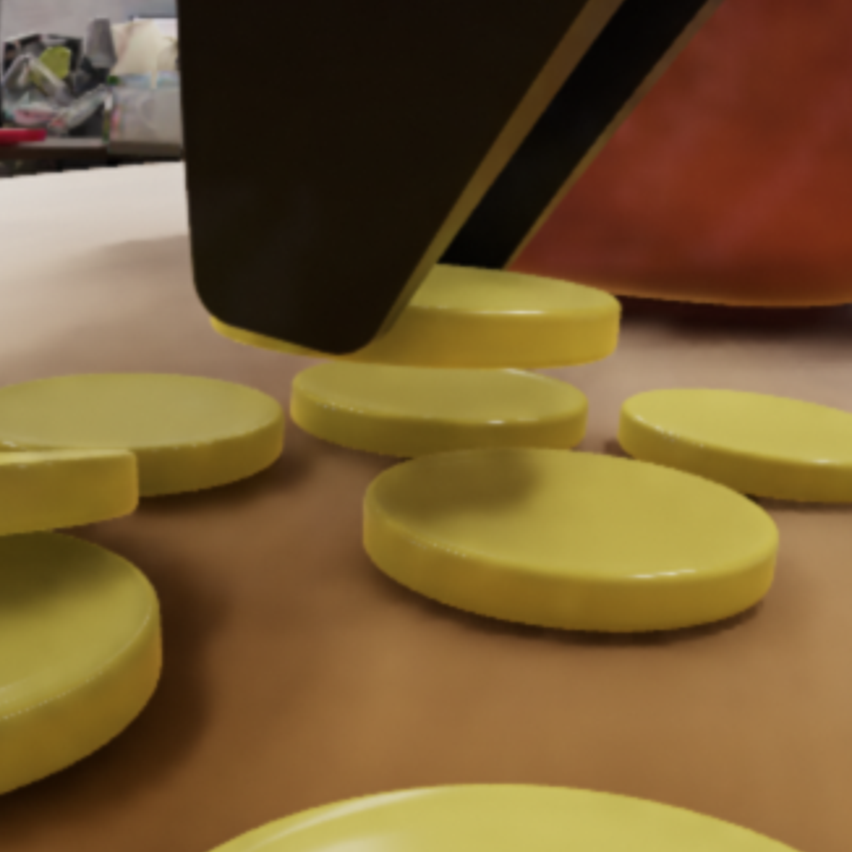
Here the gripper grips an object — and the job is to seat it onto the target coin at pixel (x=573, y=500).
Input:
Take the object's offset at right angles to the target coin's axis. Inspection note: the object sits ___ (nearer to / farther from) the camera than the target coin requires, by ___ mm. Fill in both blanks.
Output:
Farther from, 5 mm

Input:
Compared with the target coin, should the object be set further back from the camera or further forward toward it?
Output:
Further forward

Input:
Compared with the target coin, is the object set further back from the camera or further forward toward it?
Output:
Further back

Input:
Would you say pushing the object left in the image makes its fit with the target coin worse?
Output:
Yes

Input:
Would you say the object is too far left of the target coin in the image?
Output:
Yes
